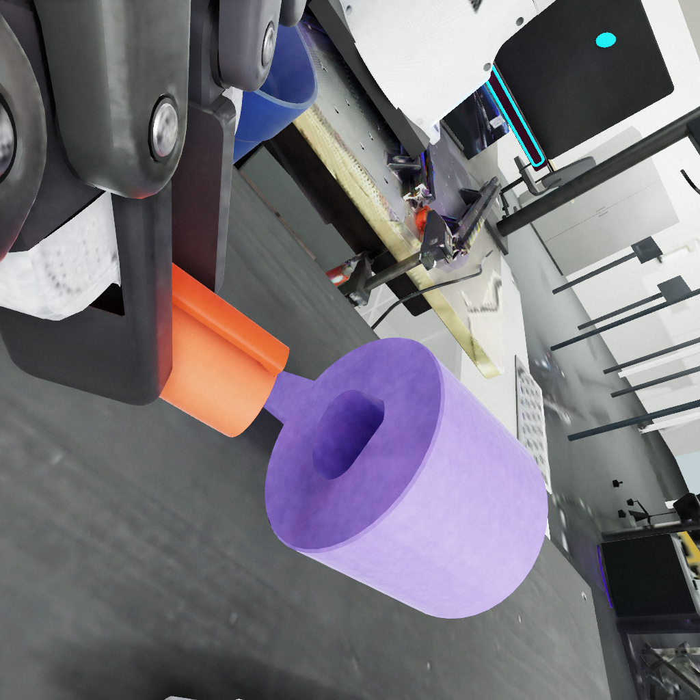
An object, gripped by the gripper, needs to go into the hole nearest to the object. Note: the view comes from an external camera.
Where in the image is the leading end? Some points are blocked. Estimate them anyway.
[256, 387]
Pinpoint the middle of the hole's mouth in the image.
[343, 429]
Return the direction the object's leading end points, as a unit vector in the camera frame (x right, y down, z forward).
[0.70, 0.56, 0.45]
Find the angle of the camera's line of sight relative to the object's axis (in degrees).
70.5
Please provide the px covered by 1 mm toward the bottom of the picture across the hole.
4.2
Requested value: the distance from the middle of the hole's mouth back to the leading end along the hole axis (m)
0.0264
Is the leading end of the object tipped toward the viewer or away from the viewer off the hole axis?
Toward
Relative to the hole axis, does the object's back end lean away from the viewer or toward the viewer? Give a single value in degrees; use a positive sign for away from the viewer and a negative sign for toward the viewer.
+2.5
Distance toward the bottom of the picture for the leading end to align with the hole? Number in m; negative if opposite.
-0.0034
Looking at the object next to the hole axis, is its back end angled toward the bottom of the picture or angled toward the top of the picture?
Down
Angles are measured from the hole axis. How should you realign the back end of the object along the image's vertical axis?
Tilt it up
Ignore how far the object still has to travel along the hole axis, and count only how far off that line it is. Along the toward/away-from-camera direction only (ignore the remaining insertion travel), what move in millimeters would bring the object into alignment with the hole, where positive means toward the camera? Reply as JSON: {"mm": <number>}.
{"mm": -4.7}
